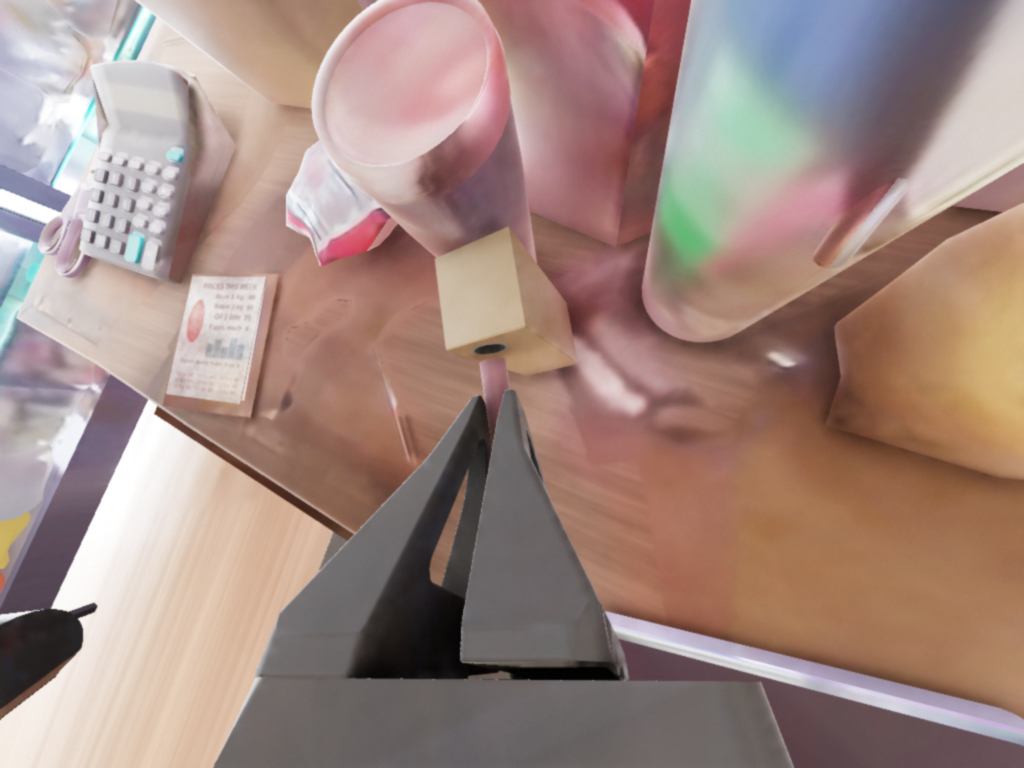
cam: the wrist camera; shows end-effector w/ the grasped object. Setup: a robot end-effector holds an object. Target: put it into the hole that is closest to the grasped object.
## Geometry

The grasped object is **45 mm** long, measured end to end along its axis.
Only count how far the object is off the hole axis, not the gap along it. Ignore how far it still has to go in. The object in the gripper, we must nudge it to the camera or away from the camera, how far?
To the camera, 4.7 mm.
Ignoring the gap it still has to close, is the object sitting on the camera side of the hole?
No
